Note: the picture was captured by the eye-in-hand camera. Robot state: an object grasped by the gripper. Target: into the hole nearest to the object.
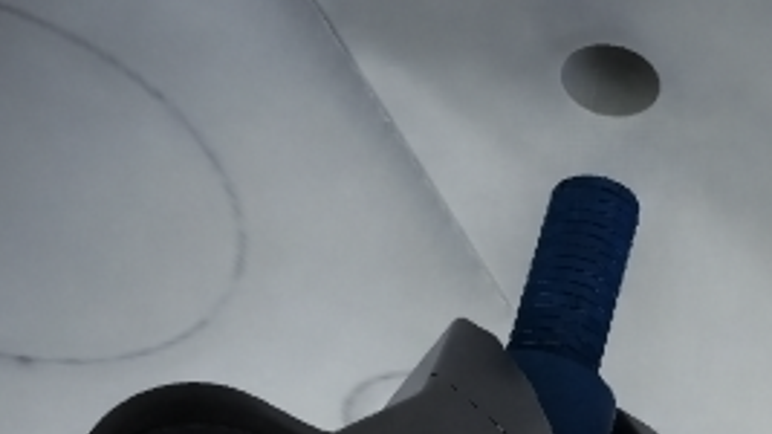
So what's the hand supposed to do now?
Tilt the object's tail end 3° right and 6° towards the camera, pivoting on its leading end. Shift the object 1 mm left and 5 mm towards the camera. Then push it straight in.

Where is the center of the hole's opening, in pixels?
(609, 82)

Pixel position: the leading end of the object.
(596, 202)

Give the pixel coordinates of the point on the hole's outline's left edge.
(560, 72)

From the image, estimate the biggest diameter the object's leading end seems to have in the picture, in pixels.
90

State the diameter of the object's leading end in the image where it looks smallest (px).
52

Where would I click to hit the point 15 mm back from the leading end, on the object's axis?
(558, 339)

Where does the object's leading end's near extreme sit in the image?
(601, 175)

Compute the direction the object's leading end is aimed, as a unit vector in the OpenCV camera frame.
[0.20, -0.81, 0.55]

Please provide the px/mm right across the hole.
11.0

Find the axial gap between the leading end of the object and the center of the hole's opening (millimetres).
10

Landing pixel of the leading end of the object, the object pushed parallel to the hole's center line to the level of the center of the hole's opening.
(613, 119)
